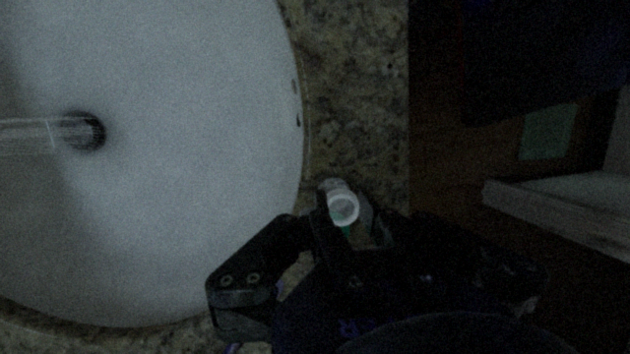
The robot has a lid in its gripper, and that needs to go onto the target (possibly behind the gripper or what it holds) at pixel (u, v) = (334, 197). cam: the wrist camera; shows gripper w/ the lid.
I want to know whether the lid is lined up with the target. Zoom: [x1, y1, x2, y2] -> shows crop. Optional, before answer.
[290, 150, 390, 250]
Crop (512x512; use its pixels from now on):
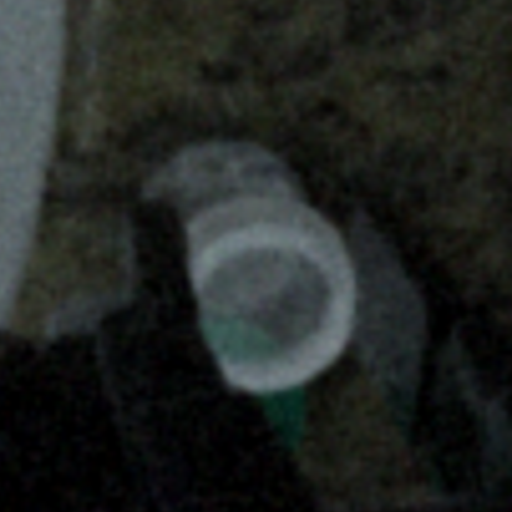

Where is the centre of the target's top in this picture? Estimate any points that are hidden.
[228, 240]

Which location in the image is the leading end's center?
[254, 285]

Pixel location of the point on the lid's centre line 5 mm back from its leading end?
[260, 300]

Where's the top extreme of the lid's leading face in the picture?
[259, 195]

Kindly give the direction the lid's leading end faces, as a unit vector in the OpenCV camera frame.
[-0.06, -0.35, 0.94]

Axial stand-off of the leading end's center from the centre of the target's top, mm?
9 mm

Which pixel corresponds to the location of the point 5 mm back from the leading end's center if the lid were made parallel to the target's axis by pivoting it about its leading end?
[262, 296]

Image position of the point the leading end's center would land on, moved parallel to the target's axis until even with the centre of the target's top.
[242, 266]

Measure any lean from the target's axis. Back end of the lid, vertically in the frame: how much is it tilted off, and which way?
6°, down

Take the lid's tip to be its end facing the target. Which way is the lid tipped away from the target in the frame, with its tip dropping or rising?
rising

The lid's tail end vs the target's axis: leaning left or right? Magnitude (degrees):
left, 4 degrees

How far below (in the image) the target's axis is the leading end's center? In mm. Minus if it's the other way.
+5

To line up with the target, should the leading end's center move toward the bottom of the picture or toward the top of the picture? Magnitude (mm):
up, 5 mm
